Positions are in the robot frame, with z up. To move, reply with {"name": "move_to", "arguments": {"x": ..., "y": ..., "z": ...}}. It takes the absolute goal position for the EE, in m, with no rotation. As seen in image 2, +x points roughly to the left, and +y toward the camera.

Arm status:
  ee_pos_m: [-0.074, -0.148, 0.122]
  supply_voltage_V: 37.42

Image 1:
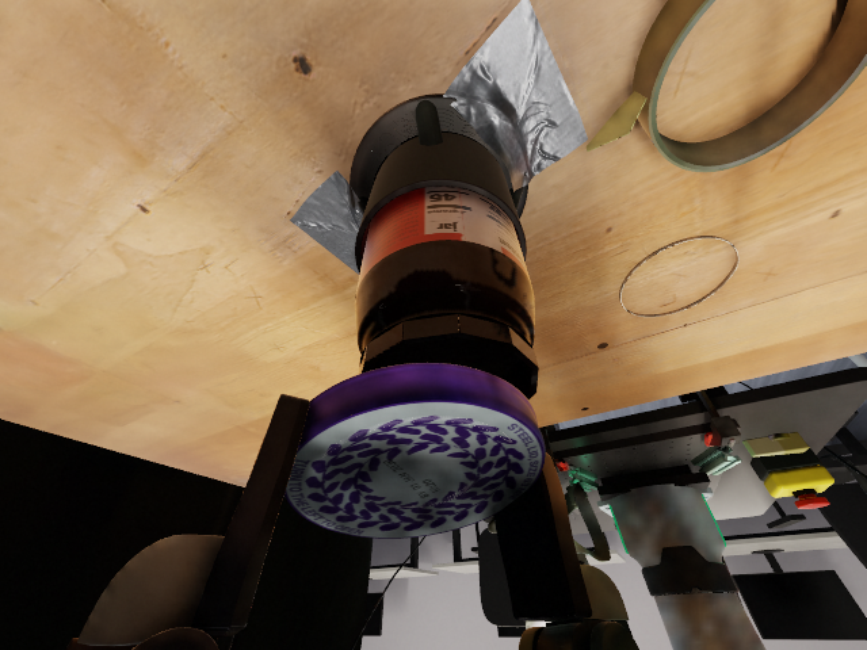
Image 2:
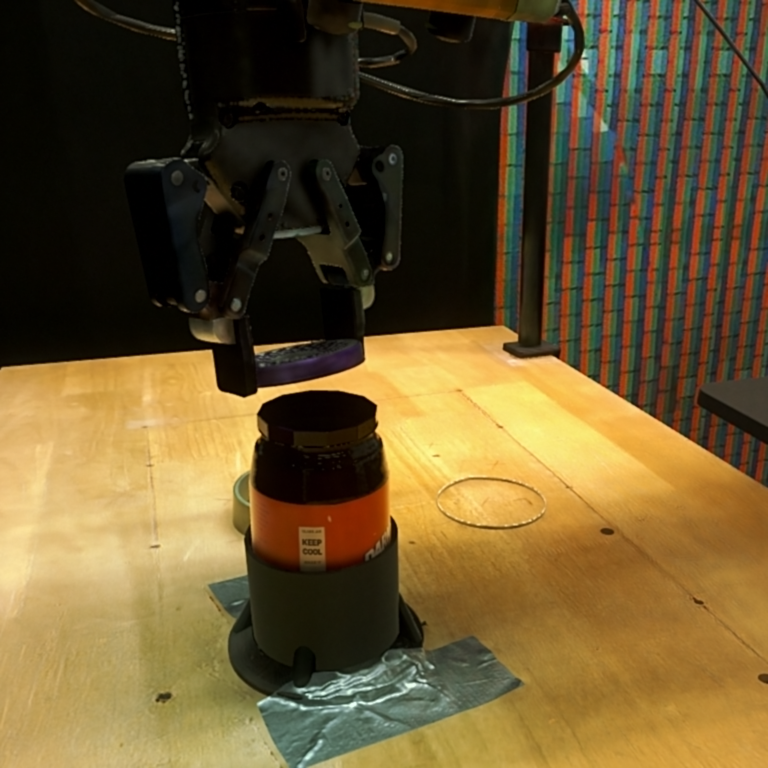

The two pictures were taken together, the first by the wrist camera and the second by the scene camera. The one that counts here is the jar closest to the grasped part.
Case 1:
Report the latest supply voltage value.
37.42 V
